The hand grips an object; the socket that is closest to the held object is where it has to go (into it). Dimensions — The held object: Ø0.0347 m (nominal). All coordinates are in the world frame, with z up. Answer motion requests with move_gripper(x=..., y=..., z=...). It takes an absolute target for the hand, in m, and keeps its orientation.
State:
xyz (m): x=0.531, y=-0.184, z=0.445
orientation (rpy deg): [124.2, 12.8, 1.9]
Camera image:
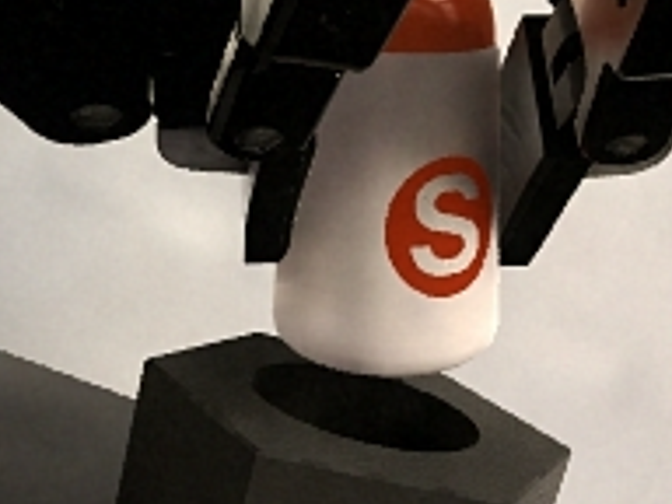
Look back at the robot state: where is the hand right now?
x=0.531, y=-0.184, z=0.445
